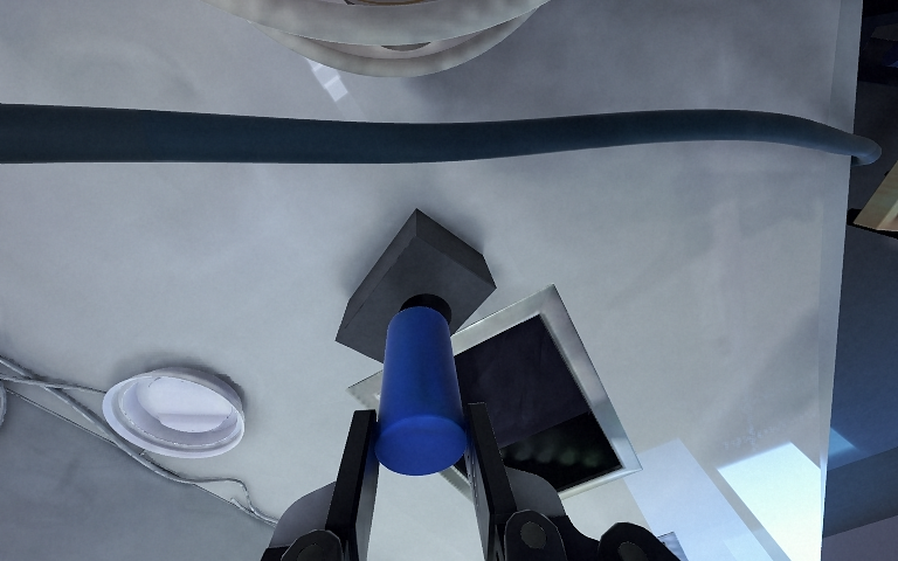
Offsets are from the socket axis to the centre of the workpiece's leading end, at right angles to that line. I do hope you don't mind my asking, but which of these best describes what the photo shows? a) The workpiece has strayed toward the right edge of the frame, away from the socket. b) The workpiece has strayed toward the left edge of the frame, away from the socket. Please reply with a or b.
b

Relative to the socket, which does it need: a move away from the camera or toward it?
away

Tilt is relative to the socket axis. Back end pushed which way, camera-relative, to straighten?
Away from the camera.

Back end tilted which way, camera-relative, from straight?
Toward the camera.
